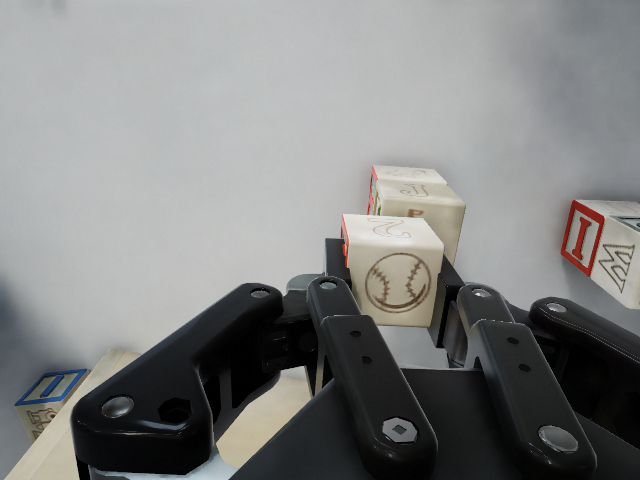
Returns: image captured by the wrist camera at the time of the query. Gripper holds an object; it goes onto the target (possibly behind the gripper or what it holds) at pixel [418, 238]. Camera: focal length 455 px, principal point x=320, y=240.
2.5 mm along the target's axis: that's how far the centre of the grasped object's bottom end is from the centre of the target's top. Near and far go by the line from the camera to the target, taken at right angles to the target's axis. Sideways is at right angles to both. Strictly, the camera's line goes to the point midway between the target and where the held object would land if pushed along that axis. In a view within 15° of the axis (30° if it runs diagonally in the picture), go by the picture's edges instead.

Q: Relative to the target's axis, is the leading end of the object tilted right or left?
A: Left
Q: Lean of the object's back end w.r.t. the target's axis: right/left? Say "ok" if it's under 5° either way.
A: ok
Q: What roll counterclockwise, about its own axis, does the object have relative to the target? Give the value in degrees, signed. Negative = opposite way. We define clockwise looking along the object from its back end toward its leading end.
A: 1
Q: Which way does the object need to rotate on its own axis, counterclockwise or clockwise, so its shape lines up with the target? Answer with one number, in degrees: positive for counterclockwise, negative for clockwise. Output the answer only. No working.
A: -1
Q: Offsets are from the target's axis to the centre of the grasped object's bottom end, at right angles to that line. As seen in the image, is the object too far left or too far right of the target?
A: Too far left
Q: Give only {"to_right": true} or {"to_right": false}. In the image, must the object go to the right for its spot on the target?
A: {"to_right": true}
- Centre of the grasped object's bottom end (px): x=378, y=252
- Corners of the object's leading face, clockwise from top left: x=341, y=212, x=423, y=217, x=412, y=289, x=335, y=286
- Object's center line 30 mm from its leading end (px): x=391, y=286
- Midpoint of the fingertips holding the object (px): x=378, y=265
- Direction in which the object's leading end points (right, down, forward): [-0.02, -0.34, 0.94]
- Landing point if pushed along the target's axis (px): x=377, y=250
